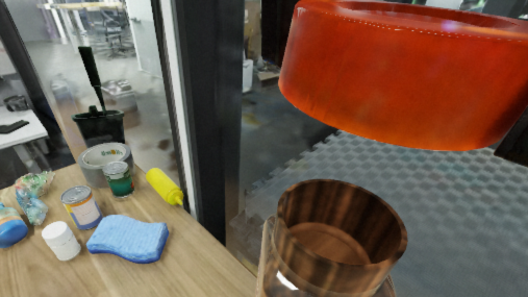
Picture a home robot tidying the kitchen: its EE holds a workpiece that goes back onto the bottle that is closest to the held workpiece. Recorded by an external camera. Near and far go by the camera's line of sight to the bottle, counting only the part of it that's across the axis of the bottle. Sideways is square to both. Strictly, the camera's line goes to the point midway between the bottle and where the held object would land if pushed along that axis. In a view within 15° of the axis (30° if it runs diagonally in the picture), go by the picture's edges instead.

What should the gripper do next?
Swing the workpiece's top 4.1 deg left, pivoting on its bottom. Shift the workpiece 1.5 mm right and 1.6 mm towards the camera. Then guide it straight on.
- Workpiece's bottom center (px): [378, 95]
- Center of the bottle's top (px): [339, 216]
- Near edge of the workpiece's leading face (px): [360, 137]
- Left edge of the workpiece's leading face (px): [284, 73]
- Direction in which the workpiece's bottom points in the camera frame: [-0.06, 0.75, 0.66]
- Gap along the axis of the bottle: 35.6 mm
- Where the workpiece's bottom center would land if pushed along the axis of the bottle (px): [335, 211]
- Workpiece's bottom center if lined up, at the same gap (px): [384, 99]
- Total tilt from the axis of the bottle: 4.1 deg
